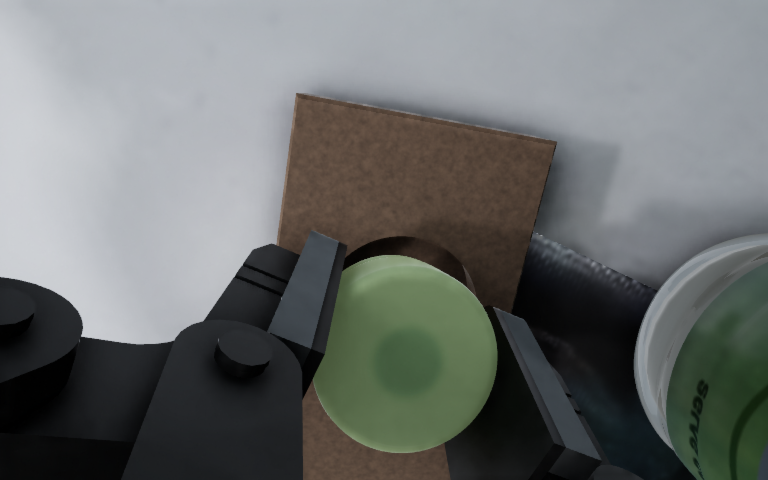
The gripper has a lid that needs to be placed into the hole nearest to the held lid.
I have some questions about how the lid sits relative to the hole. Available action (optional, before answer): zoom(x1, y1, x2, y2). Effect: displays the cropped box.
zoom(210, 120, 560, 470)
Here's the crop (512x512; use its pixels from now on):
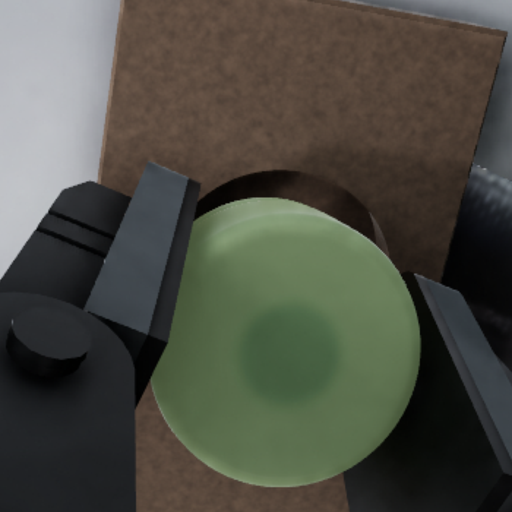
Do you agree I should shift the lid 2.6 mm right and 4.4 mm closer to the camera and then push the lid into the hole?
No. That move goes the wrong way. Tilt the lid's back end 7 degrees left and 12 degrees farther from the camera, pivoting on its leading end. Shift the lid 2.6 mm right and 4.4 mm farther from the camera. Then push it straight in.
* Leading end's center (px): x=263, y=313
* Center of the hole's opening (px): x=277, y=279
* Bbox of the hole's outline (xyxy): [163, 170, 390, 380]
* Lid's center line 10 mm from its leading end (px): x=277, y=334
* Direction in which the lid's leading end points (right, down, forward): [-0.14, -0.05, 0.99]
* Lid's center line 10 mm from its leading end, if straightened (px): x=268, y=354
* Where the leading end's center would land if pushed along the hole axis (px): x=255, y=255
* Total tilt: 14 degrees
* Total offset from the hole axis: 5.1 mm
